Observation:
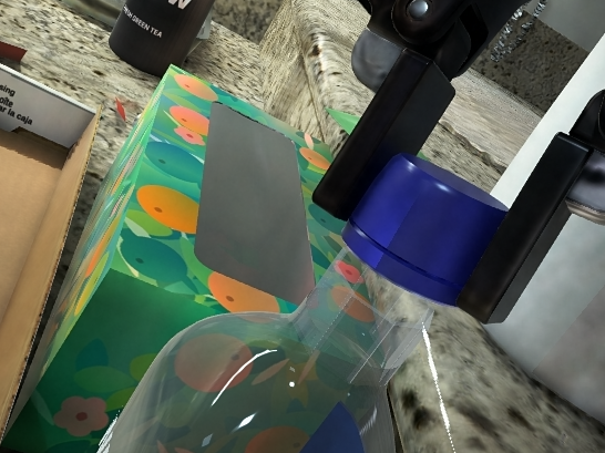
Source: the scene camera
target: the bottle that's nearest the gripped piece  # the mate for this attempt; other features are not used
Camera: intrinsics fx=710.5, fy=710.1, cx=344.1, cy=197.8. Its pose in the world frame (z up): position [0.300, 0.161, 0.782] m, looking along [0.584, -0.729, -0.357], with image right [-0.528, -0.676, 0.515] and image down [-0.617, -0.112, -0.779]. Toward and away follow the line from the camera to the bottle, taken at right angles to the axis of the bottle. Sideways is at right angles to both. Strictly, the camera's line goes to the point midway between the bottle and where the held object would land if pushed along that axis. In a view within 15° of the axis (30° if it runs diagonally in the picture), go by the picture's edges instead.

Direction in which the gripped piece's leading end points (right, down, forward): [-0.45, 0.87, 0.20]
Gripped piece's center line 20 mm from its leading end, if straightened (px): (459, 196)
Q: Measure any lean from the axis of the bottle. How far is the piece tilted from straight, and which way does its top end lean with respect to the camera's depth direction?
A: 9 degrees, top end away from the camera
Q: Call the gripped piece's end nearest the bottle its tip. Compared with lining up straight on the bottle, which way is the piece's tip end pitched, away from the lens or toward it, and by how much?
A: Toward the lens, 9°
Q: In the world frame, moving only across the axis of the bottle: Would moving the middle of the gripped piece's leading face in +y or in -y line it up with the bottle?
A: +y
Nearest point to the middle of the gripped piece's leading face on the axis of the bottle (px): (398, 268)
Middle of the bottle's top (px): (384, 287)
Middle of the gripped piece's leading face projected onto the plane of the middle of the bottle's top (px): (392, 288)
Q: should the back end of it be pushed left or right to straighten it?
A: right
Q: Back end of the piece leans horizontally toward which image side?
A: Left
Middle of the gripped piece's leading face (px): (405, 269)
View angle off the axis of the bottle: 65°
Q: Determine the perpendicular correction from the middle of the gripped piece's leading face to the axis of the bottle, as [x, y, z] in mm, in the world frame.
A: [0.3, 2.3, 0.0]
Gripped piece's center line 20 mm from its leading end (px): (451, 187)
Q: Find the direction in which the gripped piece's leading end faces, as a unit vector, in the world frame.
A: [-0.19, 0.06, -0.98]
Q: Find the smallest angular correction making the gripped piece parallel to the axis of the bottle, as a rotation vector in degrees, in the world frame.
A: [-4, -11, 0]
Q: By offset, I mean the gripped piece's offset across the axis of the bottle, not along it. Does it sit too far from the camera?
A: Yes.
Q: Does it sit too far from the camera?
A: Yes.
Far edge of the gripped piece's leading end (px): (416, 256)
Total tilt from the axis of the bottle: 11°
